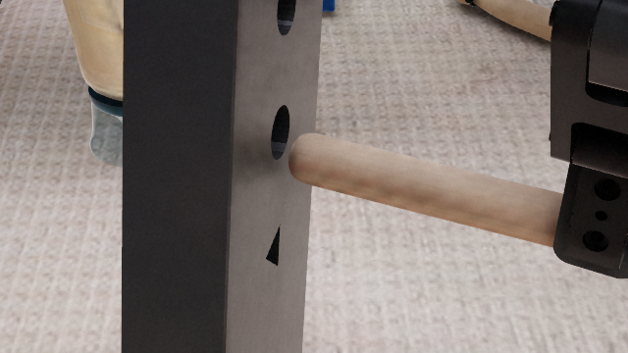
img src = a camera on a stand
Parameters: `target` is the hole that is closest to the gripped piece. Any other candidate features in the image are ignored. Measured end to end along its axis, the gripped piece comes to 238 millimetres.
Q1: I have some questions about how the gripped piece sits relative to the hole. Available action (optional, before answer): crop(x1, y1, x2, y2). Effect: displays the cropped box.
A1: crop(220, 30, 470, 280)
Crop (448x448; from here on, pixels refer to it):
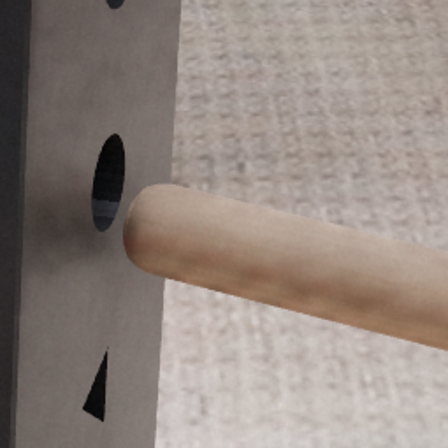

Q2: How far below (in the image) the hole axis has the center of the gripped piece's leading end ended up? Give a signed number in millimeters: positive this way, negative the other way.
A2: 6

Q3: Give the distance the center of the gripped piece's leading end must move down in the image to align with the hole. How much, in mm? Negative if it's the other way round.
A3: -6

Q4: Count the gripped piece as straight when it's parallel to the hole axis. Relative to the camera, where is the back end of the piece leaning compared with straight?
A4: Toward the camera

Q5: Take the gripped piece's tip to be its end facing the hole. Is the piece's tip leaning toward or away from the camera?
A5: It's leaning away from the camera.

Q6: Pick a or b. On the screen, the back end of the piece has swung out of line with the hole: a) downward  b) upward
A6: a

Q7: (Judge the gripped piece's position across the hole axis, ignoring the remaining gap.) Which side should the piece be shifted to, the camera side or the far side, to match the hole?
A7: The camera side, 6 mm.

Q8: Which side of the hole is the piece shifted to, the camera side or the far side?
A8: The far side, 6 mm.
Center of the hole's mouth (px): (108, 182)
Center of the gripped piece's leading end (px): (133, 222)
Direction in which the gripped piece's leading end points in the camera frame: [-0.91, -0.23, 0.35]
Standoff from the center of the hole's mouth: 3 mm
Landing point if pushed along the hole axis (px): (115, 219)
